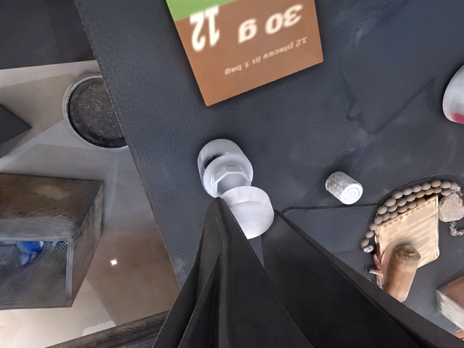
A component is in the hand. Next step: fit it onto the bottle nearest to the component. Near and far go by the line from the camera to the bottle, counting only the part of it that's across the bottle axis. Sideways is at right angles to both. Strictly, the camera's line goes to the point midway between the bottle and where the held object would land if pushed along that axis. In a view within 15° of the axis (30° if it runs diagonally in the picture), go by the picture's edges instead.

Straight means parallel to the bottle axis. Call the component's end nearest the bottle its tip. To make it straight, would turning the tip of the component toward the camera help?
No

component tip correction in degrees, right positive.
-9
